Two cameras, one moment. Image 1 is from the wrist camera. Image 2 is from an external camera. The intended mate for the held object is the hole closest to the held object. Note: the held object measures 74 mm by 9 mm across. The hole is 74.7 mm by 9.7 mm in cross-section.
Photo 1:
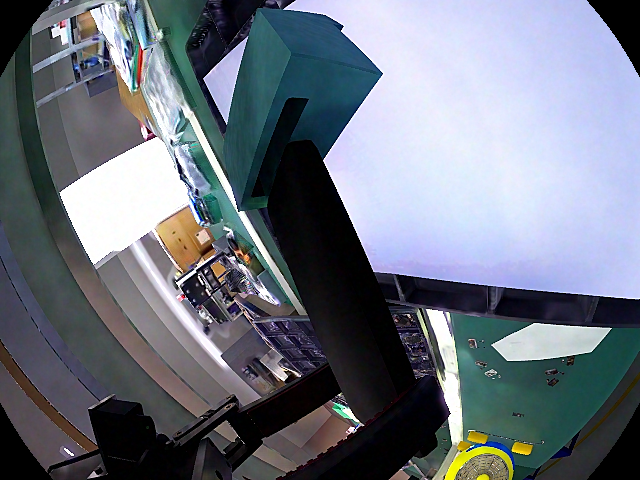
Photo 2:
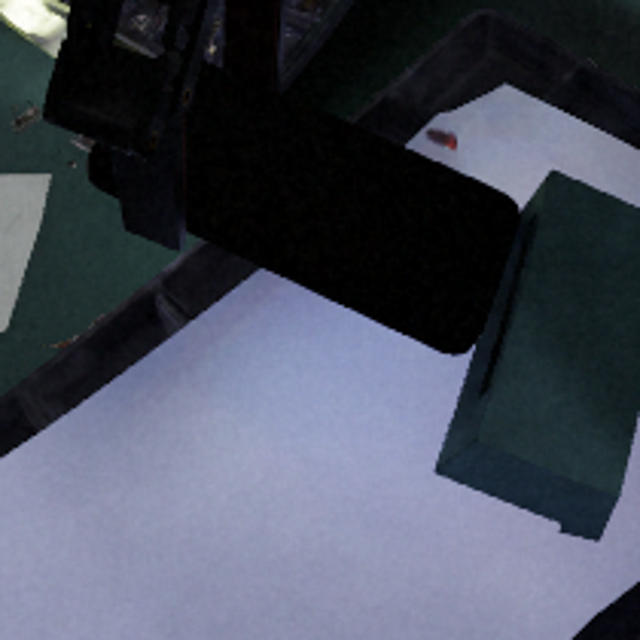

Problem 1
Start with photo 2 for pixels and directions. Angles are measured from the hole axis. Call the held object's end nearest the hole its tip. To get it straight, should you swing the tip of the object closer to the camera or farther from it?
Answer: farther

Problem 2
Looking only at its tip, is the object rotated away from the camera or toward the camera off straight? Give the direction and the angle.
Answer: Toward the camera, 4°

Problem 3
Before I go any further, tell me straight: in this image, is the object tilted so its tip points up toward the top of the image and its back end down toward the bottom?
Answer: No

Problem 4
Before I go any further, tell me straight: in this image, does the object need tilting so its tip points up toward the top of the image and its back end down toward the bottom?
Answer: Yes

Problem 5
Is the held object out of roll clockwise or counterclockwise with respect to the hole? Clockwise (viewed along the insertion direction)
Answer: Counterclockwise

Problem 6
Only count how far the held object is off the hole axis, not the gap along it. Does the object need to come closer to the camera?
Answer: Yes.

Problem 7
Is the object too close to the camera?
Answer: No.
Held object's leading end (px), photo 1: [281, 176]
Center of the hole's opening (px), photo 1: [273, 157]
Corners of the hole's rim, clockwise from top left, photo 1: [287, 97], [309, 98], [265, 195], [250, 198]
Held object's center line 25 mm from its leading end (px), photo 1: [297, 217]
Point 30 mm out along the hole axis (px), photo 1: [292, 208]
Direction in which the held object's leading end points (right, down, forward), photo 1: [-0.38, -0.91, 0.16]
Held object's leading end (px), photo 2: [500, 278]
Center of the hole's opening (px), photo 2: [509, 302]
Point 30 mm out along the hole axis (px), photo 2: [434, 270]
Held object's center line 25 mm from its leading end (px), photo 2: [439, 250]
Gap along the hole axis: 4.2 mm
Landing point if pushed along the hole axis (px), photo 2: [510, 282]
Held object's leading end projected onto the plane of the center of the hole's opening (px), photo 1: [278, 170]

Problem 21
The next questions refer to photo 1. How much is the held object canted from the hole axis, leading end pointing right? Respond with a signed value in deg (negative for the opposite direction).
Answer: 0
